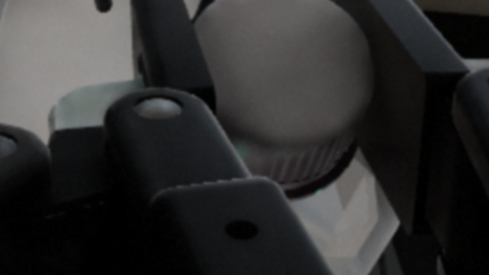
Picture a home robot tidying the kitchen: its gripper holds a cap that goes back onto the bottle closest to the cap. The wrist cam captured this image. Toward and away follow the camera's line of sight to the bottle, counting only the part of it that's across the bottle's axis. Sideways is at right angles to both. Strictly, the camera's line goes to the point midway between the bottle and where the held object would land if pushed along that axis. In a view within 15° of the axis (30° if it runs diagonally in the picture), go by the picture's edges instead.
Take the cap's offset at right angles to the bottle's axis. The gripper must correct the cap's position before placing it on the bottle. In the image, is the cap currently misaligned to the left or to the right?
To the left

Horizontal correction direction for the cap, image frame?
right

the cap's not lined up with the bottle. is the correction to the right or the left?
to the right

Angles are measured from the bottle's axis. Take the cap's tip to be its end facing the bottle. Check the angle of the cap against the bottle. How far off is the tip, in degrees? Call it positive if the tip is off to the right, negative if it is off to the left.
+4°

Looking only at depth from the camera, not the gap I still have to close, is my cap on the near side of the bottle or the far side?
It's on the far side.

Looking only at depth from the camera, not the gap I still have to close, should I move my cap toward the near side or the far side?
Toward the near side.

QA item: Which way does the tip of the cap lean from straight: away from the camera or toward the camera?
The tip leans 19° away from the camera.
